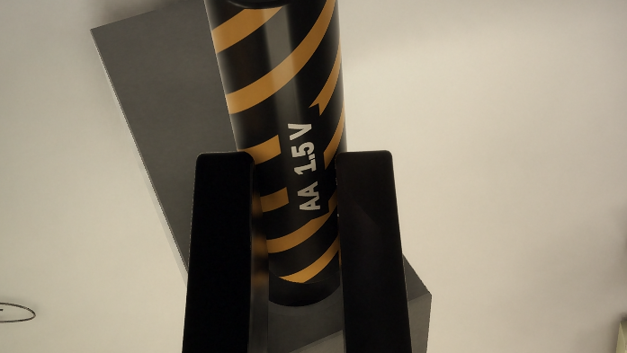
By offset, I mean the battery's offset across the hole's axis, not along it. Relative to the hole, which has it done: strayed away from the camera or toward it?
toward
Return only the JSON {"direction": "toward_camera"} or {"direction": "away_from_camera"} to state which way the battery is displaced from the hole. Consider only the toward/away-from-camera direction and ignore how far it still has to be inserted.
{"direction": "toward_camera"}
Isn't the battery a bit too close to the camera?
Yes
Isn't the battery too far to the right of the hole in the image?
Yes
